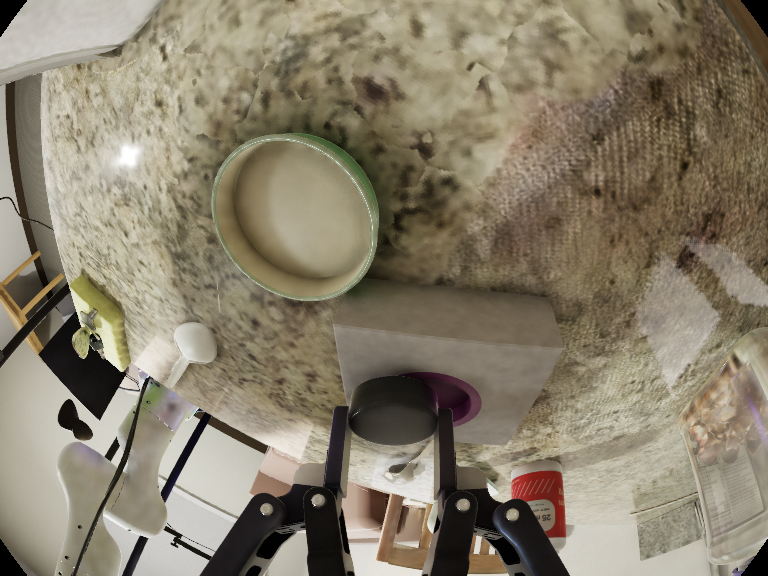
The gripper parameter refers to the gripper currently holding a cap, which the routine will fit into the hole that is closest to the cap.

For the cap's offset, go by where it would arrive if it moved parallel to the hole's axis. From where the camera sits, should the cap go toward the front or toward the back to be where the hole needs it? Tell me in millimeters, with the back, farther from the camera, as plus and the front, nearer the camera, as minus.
+6 mm
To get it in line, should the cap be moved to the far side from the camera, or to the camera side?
To the far side from the camera, 6 mm.
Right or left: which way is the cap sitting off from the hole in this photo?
left
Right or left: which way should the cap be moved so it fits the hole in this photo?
right
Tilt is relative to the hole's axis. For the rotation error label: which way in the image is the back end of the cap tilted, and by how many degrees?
Right, 8°
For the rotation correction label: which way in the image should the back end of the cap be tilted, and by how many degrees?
Left, 8°
